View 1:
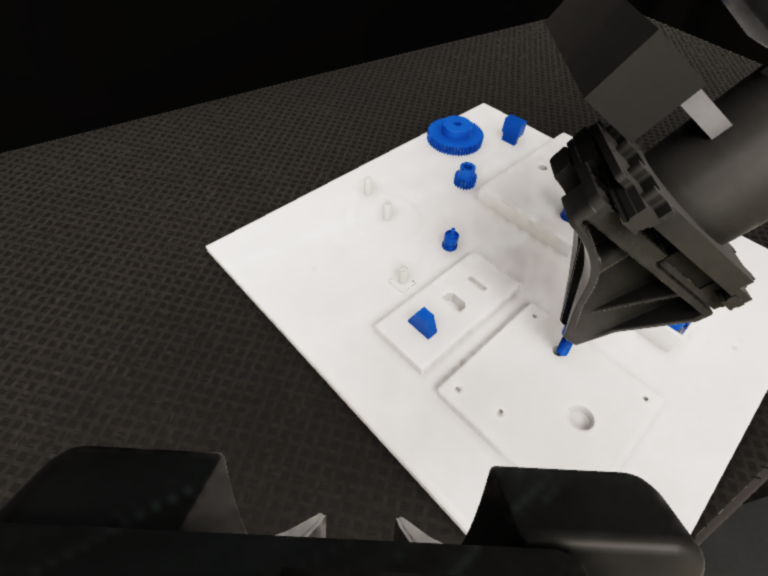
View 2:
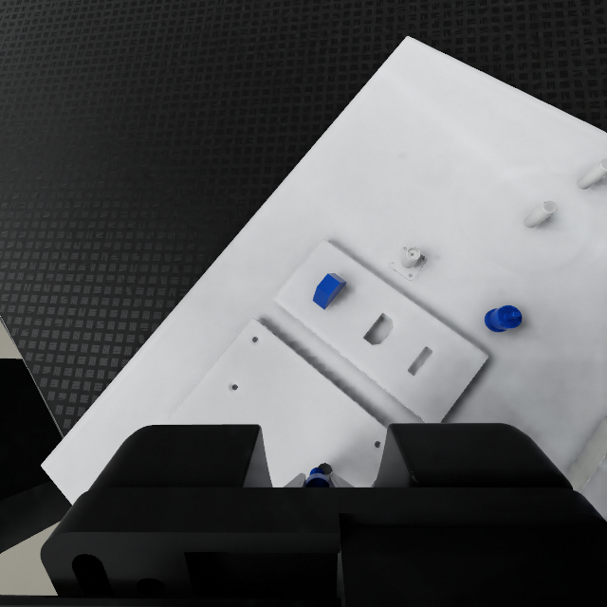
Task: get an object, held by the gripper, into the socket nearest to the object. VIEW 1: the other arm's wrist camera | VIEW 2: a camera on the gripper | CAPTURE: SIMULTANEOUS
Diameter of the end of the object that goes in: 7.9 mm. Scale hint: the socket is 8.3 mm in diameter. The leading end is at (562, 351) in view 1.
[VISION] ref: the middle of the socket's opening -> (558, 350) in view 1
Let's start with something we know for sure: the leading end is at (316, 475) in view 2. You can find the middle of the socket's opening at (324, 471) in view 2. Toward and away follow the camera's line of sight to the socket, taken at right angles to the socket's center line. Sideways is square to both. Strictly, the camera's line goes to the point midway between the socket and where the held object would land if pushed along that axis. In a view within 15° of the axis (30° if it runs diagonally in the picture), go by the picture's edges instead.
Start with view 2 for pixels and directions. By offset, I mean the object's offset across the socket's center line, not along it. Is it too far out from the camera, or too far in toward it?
Too far out from the camera, 1.2 mm.
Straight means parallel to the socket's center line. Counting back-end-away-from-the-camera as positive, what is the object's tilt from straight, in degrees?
-4 degrees
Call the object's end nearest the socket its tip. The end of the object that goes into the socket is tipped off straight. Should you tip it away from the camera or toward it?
toward
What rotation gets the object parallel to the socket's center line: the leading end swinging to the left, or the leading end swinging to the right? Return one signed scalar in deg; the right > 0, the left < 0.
5
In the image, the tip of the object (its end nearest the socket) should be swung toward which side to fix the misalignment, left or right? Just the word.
right
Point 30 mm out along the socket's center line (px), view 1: (574, 328)
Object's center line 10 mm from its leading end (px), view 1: (566, 343)
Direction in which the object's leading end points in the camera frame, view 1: [0.00, 0.70, 0.71]
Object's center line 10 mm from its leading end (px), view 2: (317, 481)
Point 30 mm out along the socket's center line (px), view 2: (320, 493)
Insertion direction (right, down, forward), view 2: [0.13, 0.20, 0.97]
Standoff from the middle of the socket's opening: 5.3 mm
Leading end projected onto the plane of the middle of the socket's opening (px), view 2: (317, 472)
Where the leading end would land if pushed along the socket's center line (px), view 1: (559, 355)
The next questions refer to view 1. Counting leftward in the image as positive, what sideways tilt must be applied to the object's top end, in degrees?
-6°
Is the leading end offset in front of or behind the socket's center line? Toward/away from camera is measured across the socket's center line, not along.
In front
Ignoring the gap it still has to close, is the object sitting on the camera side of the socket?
Yes
